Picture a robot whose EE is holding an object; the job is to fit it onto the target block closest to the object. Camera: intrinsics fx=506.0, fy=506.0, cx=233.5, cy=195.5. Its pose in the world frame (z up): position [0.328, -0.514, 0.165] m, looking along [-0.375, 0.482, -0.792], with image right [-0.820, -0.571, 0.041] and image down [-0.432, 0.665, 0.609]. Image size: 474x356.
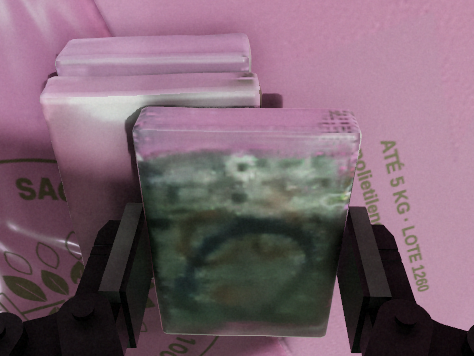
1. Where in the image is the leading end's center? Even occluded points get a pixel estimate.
[245, 221]

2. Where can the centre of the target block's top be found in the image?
[163, 200]

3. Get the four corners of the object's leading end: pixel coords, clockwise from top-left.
[140, 103], [354, 105], [322, 307], [167, 304]

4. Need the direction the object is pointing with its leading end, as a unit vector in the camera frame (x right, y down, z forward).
[0.03, -0.62, 0.79]

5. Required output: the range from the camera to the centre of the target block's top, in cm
15.7 cm

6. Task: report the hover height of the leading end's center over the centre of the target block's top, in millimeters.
3.8 mm

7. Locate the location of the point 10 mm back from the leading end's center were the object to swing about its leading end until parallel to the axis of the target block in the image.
[247, 243]

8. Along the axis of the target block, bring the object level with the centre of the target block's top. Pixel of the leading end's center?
[244, 213]

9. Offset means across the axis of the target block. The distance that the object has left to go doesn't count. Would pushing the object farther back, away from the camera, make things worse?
Yes

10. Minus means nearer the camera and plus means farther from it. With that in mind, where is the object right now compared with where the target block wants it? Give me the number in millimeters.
+5.1 mm

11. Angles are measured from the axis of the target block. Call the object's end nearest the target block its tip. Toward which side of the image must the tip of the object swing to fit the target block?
Left

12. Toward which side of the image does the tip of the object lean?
Right

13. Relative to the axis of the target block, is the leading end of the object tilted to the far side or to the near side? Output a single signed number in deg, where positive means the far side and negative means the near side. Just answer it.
-1

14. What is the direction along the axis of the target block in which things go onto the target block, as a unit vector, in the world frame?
[0.00, 0.00, -1.00]

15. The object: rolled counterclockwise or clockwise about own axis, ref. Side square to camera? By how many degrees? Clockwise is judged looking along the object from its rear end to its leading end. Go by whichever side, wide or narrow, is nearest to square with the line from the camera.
0 degrees

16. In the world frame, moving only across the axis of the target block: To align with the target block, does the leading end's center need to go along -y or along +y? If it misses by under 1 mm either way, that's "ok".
+y

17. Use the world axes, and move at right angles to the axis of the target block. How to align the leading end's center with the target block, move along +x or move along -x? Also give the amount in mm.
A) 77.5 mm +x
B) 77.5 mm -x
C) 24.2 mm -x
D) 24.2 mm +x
D

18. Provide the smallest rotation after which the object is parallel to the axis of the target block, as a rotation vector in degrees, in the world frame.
[3, -3, 0]

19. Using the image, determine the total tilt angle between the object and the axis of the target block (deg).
4 degrees

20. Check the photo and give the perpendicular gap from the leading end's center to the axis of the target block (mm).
25.9 mm
